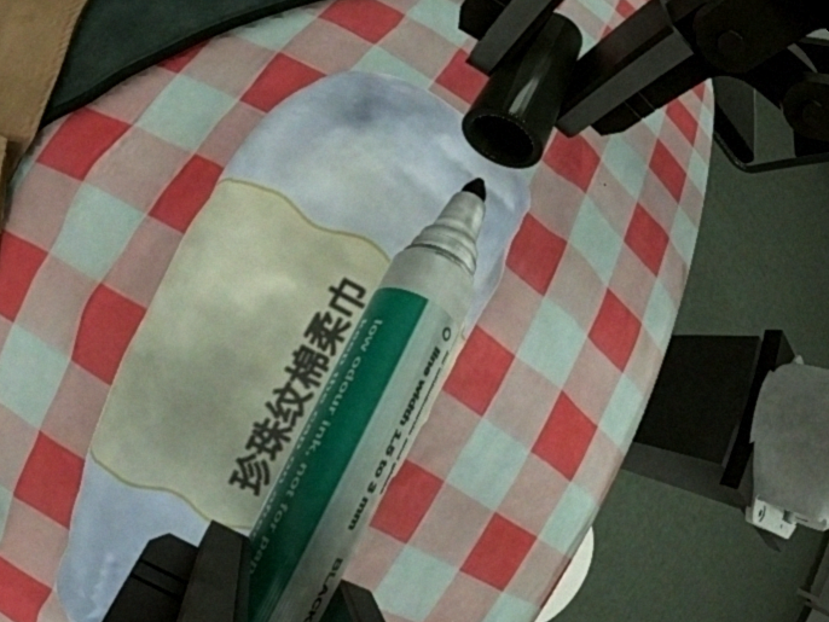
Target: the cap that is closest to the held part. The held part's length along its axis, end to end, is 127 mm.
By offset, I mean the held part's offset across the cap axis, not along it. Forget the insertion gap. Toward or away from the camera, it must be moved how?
Toward the camera

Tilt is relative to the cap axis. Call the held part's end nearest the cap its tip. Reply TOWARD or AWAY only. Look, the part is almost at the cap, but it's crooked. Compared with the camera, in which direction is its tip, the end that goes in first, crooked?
AWAY

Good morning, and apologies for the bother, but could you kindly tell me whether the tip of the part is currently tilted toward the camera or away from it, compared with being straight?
Away
